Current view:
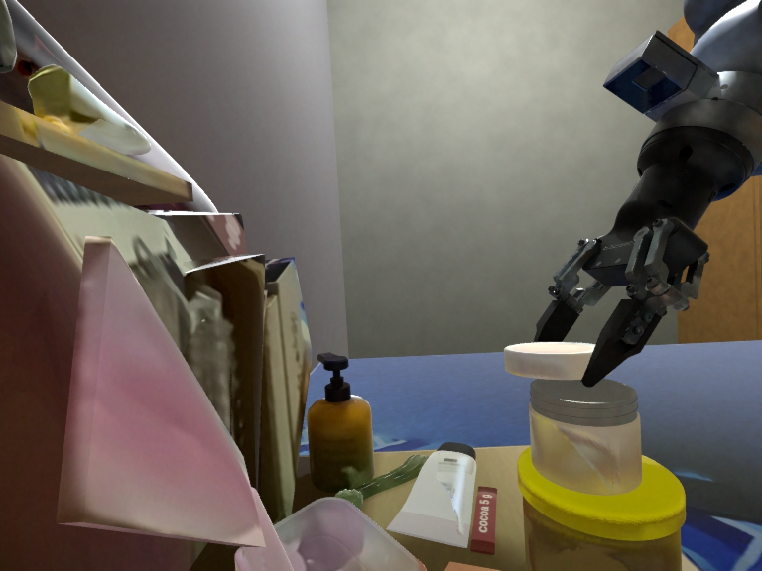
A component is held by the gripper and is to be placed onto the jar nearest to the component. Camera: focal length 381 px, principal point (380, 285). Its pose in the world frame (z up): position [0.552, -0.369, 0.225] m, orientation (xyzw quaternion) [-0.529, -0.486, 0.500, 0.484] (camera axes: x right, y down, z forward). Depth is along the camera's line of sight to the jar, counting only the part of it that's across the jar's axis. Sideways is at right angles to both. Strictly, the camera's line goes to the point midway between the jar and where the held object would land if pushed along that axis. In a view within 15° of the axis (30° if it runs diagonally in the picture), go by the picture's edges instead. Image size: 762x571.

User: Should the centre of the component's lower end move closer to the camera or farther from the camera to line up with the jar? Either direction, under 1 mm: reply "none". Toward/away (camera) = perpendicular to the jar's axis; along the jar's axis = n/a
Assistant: Closer
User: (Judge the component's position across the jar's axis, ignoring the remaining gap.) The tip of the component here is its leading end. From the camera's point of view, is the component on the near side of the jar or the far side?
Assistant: The far side.
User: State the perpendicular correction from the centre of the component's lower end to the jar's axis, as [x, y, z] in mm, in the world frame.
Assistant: [22.1, 5.2, 0.0]
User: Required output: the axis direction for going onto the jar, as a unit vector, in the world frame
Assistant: [0.00, 0.00, -1.00]
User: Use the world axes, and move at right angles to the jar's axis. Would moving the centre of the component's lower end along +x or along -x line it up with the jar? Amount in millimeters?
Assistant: 22.1 mm +x
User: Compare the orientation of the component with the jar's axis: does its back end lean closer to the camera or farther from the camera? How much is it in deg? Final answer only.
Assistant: 4° farther
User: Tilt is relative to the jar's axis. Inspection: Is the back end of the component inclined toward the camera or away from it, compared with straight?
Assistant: The back end is inclined 4° away from the camera.
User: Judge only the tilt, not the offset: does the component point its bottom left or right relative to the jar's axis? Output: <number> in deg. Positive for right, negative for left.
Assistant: 2
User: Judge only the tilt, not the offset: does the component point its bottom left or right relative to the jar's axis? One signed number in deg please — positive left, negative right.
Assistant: -2
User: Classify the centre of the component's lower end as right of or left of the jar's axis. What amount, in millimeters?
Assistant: 14.7 mm left
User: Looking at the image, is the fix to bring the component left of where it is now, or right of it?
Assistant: The fix is to bring it right.
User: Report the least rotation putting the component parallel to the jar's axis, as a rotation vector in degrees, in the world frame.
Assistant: [0, 4, 0]
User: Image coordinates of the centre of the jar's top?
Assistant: (580, 387)
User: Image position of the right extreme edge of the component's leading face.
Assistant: (611, 371)
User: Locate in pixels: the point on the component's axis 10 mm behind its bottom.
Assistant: (554, 355)
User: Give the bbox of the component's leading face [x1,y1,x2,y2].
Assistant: [505, 361, 611, 380]
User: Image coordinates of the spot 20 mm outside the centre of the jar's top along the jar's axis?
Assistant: (579, 357)
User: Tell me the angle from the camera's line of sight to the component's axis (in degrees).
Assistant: 80
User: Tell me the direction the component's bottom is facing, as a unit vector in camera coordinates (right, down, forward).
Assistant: [0.05, 1.00, -0.04]
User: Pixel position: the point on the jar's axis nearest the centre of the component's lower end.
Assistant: (579, 377)
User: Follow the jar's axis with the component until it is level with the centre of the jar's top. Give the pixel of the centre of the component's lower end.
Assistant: (556, 378)
